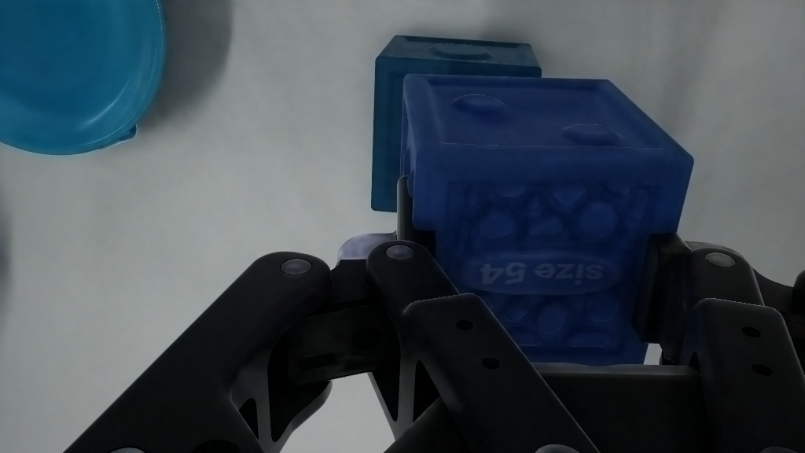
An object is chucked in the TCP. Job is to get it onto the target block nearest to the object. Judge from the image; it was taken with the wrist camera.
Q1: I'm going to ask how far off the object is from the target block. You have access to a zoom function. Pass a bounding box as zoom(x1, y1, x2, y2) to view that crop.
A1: zoom(310, 0, 720, 410)
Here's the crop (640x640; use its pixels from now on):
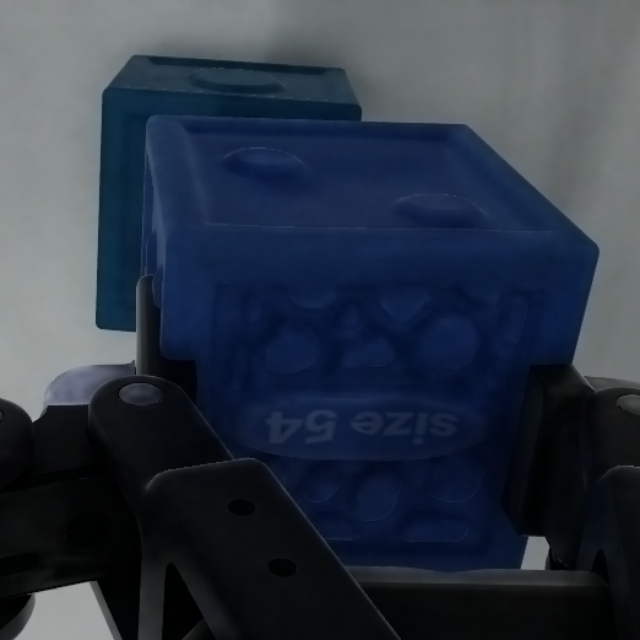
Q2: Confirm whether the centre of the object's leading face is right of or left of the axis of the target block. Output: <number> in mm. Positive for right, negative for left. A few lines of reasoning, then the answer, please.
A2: Leading end at (292, 267), target block at (221, 224)
Gap along the axis ≈ 44.9 mm
Pushed straight on, it lands at (285, 202)
Its miss has a component of 63.8 px right
Scale that way ≈ 4.68 px/mm
Offset = 63.8 / 4.68 = 13.6 mm
Answer: +13.6
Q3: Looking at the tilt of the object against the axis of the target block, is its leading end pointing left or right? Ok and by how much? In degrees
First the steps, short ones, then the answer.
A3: Leading end at (292, 267)
50 mm back along its center line: (349, 417)
If it were straight, that would be at (305, 382)
The difference has a component of 44.8 px right
At about 7.53 px/mm, that's 44.8 / 7.53 = 5.9 mm
Its back end leans asin(5.9 / 50) = 7° that way, so its leading end points left
Answer: Left, 7°
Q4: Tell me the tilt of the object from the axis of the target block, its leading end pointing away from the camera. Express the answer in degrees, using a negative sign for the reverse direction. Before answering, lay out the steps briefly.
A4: Leading end at (292, 267)
50 mm back along its center line: (349, 417)
If it were straight, that would be at (305, 382)
The difference has a component of 36.6 px farther from the camera
At about 6.78 px/mm, that's 36.6 / 6.78 = 5.4 mm
Its back end leans asin(5.4 / 50) = 6° that way, so its leading end points closer to the camera
Answer: -6
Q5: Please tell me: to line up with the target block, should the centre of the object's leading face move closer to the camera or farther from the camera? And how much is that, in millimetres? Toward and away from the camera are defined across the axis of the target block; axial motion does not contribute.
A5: Farther, 4.7 mm
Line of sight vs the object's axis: 26°
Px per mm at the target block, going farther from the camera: 4.5
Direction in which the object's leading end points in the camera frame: [-0.03, -0.47, 0.88]
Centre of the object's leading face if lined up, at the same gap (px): (215, 293)
